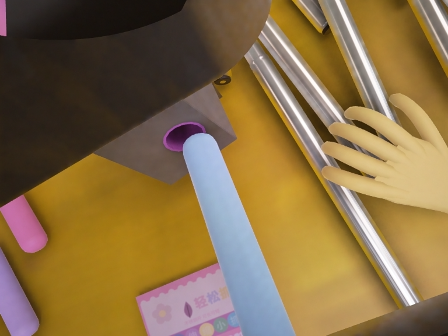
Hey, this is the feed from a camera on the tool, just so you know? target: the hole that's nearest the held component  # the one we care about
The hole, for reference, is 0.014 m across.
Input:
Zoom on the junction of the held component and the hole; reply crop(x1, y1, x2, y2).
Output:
crop(110, 70, 290, 250)
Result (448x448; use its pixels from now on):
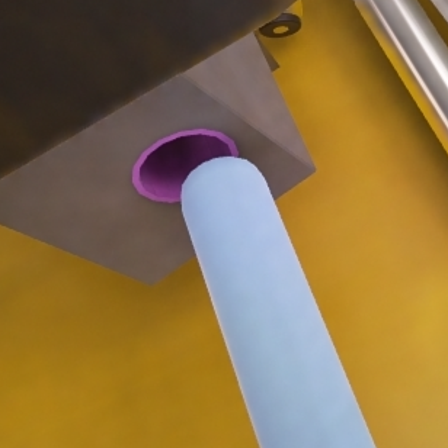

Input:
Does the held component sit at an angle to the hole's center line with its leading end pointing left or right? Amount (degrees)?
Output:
Right, 1°

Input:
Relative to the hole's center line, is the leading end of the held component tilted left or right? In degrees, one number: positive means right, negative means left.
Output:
1

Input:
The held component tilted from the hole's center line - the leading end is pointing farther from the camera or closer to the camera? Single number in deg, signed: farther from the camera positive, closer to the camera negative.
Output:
4

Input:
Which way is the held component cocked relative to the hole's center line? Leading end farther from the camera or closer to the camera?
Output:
Farther

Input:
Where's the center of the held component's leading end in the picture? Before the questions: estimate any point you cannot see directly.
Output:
(218, 181)

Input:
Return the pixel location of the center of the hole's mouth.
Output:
(185, 167)

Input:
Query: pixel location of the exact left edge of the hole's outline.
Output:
(139, 184)

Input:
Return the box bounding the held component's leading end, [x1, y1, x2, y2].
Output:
[179, 152, 257, 209]

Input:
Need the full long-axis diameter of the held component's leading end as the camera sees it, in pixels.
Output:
81 px

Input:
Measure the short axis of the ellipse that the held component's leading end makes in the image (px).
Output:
52 px

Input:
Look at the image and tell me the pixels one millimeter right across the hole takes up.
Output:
6.8

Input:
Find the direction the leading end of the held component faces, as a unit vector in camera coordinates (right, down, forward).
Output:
[-0.31, -0.76, 0.57]

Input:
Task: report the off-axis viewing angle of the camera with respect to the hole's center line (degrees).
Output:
53°

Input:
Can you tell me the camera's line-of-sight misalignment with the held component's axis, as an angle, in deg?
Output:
50°

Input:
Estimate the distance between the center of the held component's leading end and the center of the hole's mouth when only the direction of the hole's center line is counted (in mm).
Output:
4 mm

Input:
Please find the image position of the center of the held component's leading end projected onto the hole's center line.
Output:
(194, 189)

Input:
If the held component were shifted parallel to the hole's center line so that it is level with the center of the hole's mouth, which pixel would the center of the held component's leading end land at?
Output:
(210, 159)

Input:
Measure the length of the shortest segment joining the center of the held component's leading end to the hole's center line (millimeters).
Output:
4 mm
